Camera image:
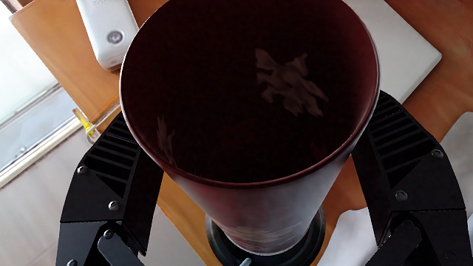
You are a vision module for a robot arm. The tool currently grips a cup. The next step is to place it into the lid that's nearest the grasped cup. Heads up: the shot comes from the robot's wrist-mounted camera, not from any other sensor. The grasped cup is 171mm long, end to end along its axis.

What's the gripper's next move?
Tilt the cup's top 4° right and 6° down in the image, pivoting on its leading end. Move the cup 0.004 m down in the image. Then guide it straight in.
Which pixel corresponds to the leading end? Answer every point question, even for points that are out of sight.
[265, 209]
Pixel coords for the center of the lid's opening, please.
[265, 217]
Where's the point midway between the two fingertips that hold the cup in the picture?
[253, 82]
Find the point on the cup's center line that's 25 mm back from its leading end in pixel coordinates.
[263, 198]
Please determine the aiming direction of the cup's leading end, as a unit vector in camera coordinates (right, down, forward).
[0.10, 0.45, 0.89]
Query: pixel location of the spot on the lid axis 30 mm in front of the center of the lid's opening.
[266, 211]
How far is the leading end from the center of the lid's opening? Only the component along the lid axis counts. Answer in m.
Can't tell exactly when looking along the axis: about 0.000 to 0.019 m. A look from the side would settle it.
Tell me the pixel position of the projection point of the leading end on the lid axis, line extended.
[265, 215]
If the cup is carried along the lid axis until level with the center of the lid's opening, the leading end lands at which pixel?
[264, 212]
